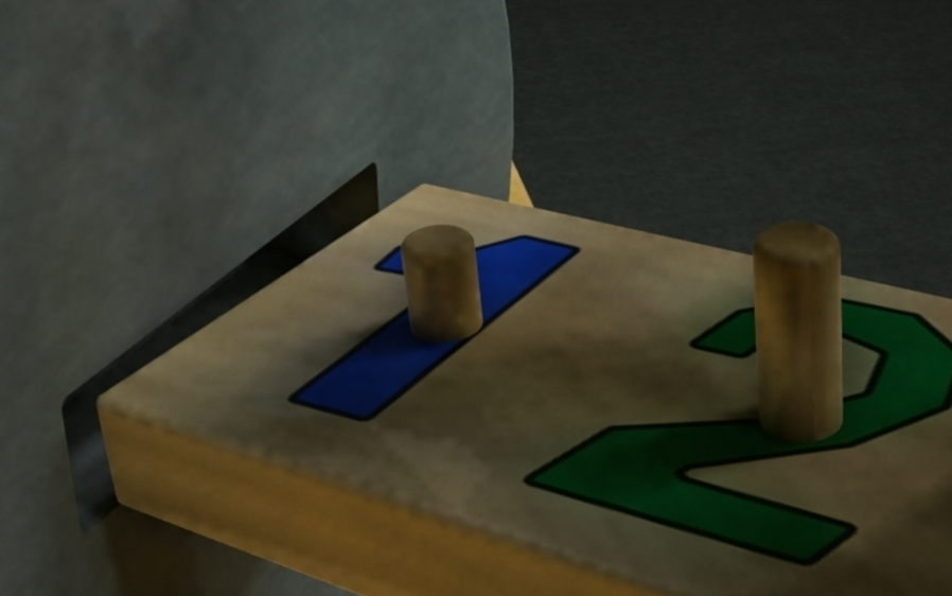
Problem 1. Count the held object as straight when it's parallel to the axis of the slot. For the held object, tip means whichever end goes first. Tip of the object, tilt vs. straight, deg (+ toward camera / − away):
-8°
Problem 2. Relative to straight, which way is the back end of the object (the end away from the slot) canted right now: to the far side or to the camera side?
Camera side
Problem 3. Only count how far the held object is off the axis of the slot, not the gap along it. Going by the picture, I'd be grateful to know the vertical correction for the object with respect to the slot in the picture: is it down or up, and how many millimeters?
Down, 1 mm
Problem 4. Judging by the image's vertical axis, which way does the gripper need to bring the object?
Down
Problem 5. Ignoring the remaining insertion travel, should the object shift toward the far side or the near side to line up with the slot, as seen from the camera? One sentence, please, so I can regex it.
It should shift toward the far side.
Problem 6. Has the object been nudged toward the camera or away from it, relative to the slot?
Toward it
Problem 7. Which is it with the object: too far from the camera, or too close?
Too close to the camera, 2 mm.
